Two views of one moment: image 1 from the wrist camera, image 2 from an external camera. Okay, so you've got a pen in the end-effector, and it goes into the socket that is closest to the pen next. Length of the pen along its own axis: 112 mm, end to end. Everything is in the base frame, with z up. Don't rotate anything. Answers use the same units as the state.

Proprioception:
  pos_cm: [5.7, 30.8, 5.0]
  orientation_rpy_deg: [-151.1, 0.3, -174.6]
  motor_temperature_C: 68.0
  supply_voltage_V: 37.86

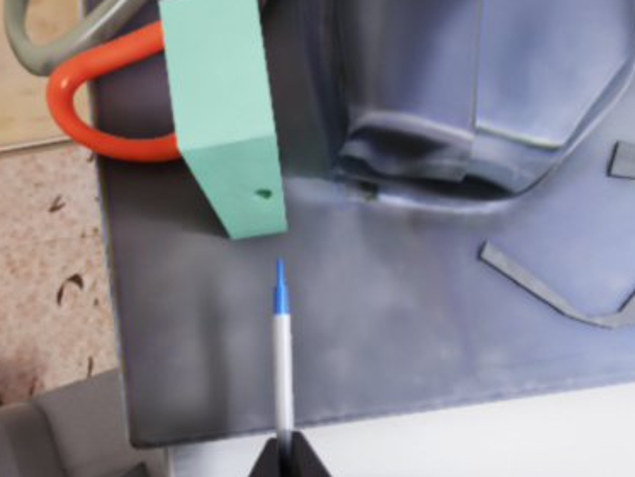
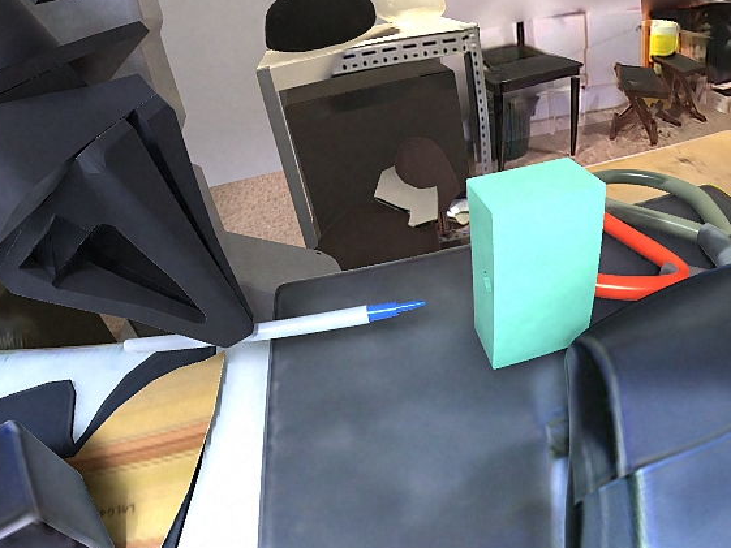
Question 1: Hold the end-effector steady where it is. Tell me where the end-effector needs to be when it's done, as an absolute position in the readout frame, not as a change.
[5.7, 30.8, 5.0]

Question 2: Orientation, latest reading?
[-151.1, 0.3, -174.6]
